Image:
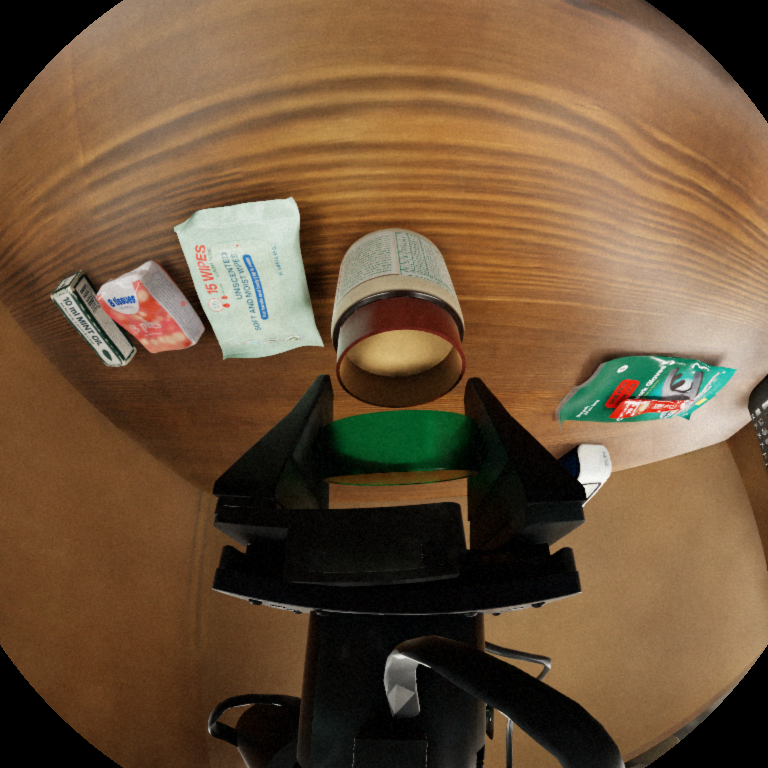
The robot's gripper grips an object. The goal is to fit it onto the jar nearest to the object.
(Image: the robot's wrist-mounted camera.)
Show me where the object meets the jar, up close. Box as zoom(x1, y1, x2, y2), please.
zoom(270, 310, 550, 590)
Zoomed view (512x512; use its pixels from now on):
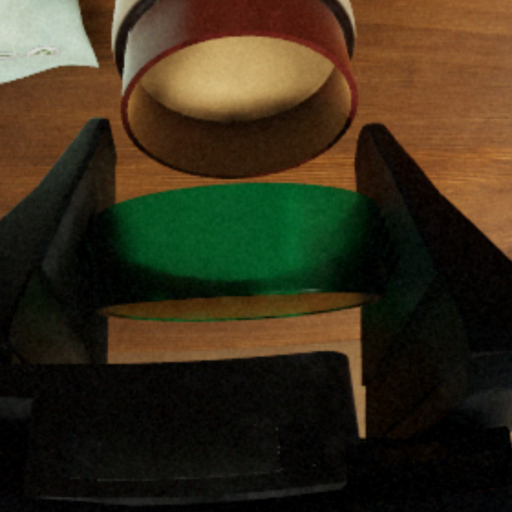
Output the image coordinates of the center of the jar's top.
x=240, y=116
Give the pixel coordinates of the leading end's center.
x=236, y=224
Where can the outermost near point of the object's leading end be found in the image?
x=231, y=182
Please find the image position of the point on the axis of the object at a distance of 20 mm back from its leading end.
x=240, y=309
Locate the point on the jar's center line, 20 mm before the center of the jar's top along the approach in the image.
x=246, y=186
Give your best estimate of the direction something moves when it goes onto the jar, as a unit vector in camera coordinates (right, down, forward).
[-0.03, -0.81, 0.58]
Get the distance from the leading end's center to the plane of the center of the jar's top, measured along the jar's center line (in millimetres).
25 mm
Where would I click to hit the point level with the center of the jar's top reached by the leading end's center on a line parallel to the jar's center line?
x=231, y=137
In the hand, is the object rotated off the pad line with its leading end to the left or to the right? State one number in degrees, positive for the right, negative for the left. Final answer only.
-3
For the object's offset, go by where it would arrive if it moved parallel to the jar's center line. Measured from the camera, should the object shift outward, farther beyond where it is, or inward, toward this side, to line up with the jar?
Inward
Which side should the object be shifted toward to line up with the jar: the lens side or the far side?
the lens side
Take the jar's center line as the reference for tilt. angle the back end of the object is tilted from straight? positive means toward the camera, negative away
-14°
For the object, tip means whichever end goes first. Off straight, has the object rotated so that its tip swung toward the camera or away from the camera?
Toward the camera
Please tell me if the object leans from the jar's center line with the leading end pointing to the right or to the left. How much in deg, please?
Right, 1°
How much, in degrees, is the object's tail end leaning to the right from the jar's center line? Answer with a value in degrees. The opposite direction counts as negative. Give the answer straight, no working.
-1
